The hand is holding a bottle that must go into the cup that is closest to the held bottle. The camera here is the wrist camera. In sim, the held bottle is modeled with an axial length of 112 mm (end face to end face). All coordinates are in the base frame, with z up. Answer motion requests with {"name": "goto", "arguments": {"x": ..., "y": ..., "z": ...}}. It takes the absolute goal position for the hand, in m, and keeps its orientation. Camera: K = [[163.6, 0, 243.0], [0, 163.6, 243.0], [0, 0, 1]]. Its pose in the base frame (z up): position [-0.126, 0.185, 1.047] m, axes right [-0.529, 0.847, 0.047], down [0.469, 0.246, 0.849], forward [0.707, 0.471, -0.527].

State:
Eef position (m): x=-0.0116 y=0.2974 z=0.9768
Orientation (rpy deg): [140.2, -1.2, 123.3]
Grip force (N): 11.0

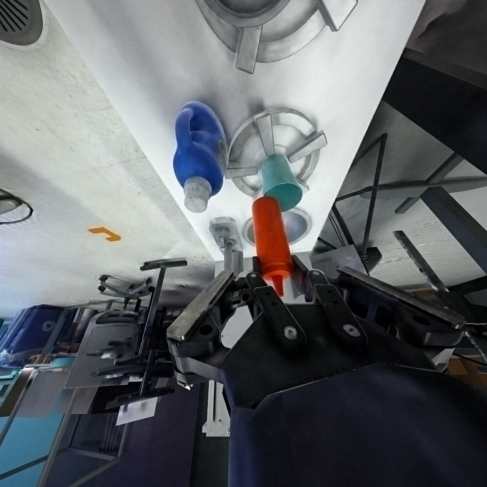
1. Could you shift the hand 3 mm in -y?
{"name": "goto", "arguments": {"x": -0.0116, "y": 0.2944, "z": 0.9768}}
